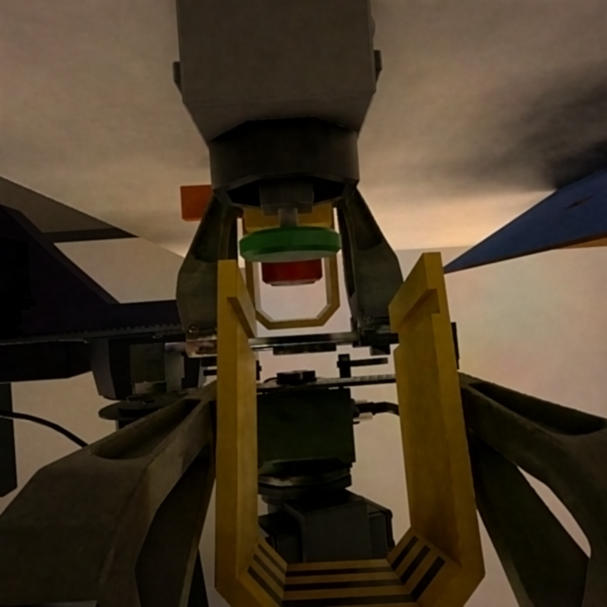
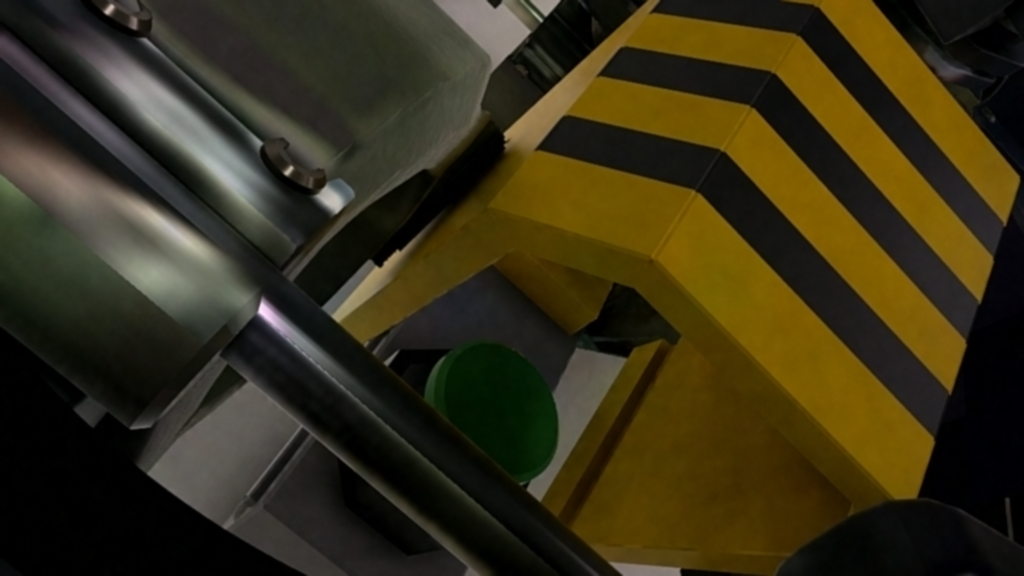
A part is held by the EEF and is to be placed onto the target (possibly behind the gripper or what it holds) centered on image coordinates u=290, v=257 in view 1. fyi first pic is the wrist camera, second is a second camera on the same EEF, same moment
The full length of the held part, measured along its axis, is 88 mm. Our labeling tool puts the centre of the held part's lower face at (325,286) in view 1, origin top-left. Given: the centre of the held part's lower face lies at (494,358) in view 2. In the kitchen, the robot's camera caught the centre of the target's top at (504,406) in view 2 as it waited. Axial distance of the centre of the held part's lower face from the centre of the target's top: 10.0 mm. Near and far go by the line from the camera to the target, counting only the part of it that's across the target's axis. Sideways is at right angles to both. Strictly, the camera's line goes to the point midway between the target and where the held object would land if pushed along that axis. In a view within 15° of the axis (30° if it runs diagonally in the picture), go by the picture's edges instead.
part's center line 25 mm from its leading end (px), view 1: (329,365)
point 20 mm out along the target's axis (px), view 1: (295,320)
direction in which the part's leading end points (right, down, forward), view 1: [-0.04, -0.96, 0.29]
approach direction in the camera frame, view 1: [-0.07, -1.00, 0.01]
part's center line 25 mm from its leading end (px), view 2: (558,333)
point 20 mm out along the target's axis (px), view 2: (562,370)
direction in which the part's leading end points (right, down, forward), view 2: [-0.46, 0.25, 0.85]
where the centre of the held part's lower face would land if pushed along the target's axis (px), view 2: (467,376)
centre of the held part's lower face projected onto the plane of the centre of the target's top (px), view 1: (323,254)
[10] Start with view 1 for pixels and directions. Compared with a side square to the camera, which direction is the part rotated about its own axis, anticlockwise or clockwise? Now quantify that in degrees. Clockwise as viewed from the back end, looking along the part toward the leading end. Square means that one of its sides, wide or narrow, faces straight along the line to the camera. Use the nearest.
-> 4 degrees clockwise
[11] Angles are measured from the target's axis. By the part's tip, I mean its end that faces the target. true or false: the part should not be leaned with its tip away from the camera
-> true
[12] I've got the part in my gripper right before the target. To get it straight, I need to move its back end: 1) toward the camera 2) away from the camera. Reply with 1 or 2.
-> 2
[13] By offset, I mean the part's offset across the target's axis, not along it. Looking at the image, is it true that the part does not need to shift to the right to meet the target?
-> Yes
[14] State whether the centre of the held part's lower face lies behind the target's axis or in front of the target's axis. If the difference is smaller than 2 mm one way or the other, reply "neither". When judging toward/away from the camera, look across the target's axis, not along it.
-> neither
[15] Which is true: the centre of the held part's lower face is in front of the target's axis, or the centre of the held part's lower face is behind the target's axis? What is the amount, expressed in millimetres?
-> 0 mm
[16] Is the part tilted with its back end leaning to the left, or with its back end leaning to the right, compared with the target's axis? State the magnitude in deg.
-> 1 degree left
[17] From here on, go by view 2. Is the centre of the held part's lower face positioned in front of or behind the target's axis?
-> in front
